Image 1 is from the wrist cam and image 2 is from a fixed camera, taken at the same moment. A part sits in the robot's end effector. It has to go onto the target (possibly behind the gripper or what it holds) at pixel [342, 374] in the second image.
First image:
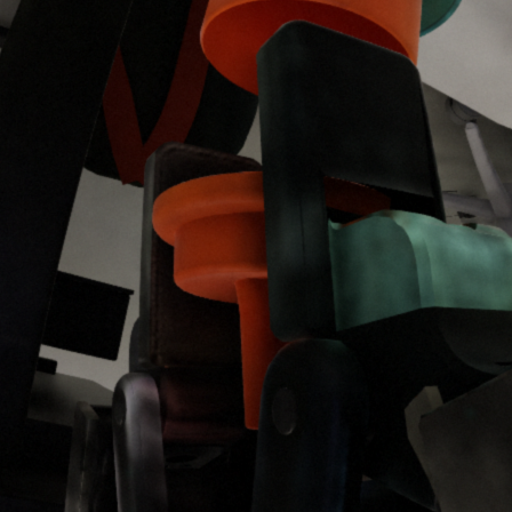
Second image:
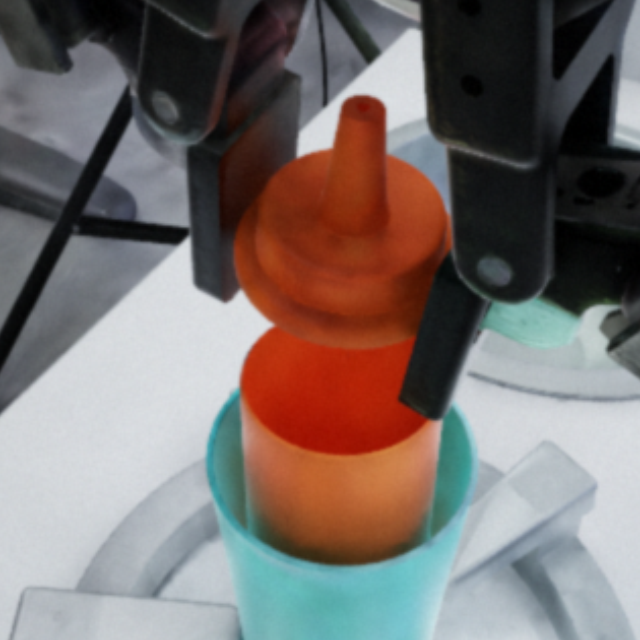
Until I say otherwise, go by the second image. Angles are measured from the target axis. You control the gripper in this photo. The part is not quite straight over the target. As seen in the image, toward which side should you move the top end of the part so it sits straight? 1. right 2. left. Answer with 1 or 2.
2

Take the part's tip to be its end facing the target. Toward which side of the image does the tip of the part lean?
Left

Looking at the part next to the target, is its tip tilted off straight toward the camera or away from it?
Its tip is tilted off away from the camera.
